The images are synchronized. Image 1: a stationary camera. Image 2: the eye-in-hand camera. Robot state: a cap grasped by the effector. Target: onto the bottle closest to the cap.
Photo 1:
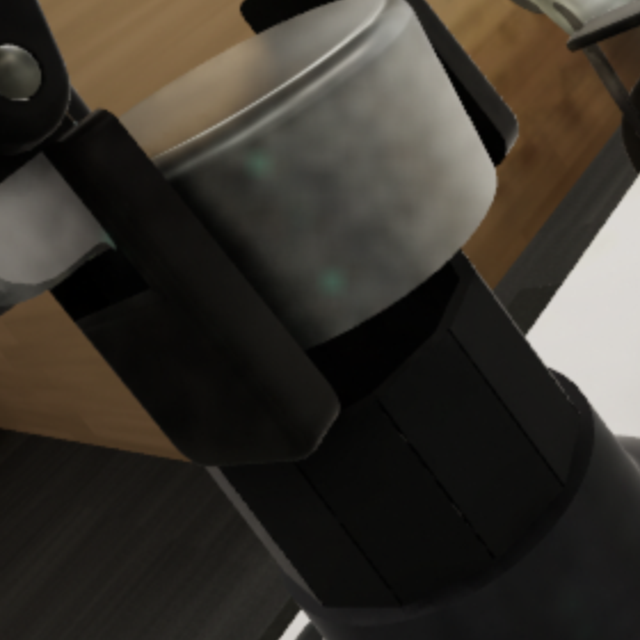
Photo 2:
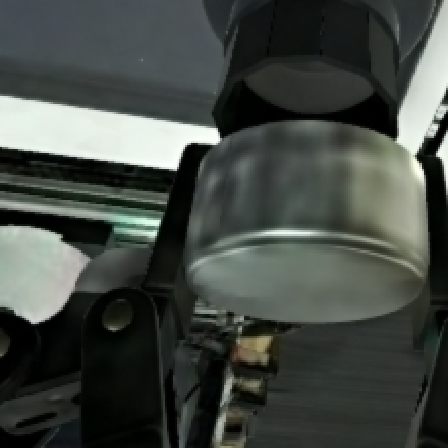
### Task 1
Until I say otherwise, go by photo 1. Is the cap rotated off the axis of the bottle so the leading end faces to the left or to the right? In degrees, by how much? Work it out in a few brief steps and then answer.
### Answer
Leading end at (301, 249)
20 mm back along its center line: (224, 116)
If it were straight, that would be at (208, 124)
The difference has a component of 17.4 px to the right
At about 8.06 px/mm, that's 17.4 / 8.06 = 2.2 mm
Its back end leans asin(2.2 / 20) = 6° that way, so its leading end points to the left
Answer: Left, 6°
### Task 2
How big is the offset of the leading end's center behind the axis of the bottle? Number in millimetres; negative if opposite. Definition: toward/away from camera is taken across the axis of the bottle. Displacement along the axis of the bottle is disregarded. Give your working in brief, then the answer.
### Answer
Photo 1: leading end at (301, 249), bottle at (320, 342)
Photo 2: leading end at (312, 182), bottle at (306, 125)
Let g be the gap along the axis, d the offset away from photo 1's camera, and s the offset to the right in photo 1
s ≈ 5.1 mm
In photo 1 it looks 10.5 mm out along the axis: 0.93 g + 0.36 d - 0.01 s = 10.5
In photo 2 it looks 12.6 mm out along the axis: 0.74 g - 0.53 d + 0.42 s = 12.6
Solving: g = 12.3 mm, d = -2.5 mm
Answer: -2.5
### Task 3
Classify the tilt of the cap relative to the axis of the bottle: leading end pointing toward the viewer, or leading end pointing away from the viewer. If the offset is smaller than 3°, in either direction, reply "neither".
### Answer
Away
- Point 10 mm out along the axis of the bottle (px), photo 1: (276, 282)
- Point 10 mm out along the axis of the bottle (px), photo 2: (303, 158)
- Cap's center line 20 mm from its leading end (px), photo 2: (308, 269)
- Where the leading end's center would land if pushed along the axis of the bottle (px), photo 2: (314, 140)
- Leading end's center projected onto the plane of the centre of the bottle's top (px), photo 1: (357, 326)
